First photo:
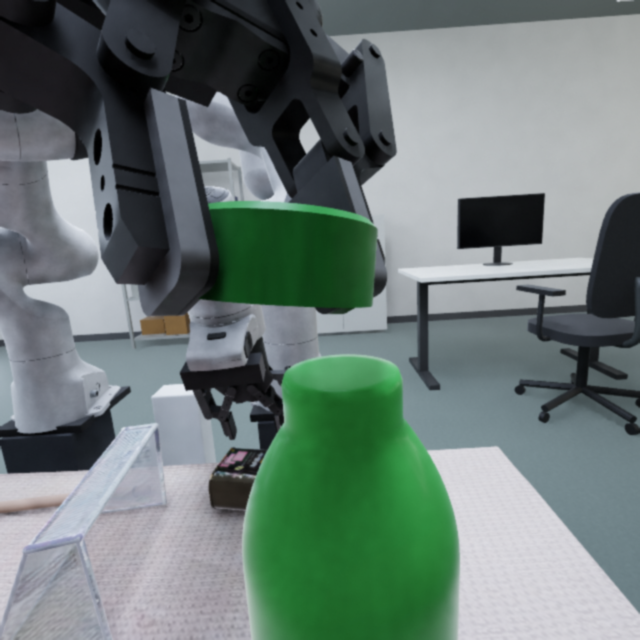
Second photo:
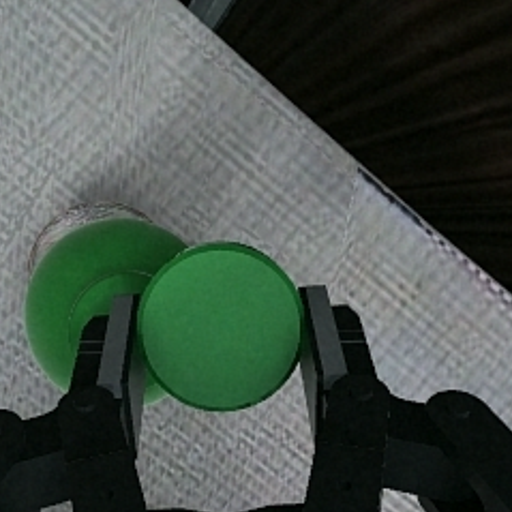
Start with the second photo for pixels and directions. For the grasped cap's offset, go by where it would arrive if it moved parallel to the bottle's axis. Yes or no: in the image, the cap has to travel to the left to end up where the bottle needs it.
Yes

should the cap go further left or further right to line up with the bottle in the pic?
further left

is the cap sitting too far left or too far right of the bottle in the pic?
too far right

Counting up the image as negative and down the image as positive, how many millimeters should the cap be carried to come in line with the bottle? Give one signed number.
+7 mm

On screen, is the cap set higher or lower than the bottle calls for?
higher

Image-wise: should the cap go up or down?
Down

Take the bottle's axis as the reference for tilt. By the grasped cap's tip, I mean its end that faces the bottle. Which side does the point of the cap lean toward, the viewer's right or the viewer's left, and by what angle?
The viewer's right, 9°

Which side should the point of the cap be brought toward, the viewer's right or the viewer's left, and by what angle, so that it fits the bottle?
The viewer's left, 9°

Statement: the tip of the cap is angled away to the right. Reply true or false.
true
